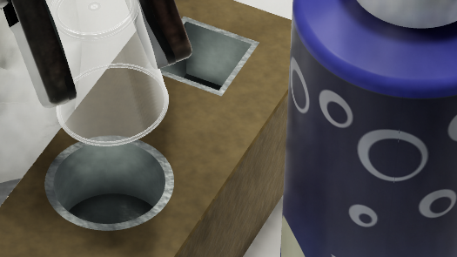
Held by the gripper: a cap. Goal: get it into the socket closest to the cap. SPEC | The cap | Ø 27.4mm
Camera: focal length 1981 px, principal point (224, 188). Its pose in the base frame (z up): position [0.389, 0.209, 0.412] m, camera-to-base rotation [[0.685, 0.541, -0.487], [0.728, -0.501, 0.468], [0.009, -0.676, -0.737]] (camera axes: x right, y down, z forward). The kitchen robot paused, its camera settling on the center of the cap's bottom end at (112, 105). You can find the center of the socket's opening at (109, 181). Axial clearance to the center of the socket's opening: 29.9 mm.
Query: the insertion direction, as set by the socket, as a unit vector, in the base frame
[0.00, 0.00, -1.00]
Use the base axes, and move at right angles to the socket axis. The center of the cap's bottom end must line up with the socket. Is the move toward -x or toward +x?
-x
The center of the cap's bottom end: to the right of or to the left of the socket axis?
Right
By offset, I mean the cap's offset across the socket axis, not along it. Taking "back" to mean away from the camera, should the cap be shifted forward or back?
back
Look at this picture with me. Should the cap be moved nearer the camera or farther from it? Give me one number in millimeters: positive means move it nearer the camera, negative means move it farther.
-2.4 mm
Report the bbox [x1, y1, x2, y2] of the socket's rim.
[53, 141, 165, 223]
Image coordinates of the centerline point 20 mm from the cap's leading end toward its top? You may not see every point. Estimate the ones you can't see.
(101, 46)
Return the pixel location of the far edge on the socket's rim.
(107, 141)
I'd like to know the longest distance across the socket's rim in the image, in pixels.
112
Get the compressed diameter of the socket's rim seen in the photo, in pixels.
82
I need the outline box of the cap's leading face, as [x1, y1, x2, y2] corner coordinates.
[56, 65, 168, 146]
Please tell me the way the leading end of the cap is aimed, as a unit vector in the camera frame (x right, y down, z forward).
[0.09, 0.67, 0.74]
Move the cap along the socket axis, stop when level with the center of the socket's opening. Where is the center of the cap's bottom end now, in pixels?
(116, 188)
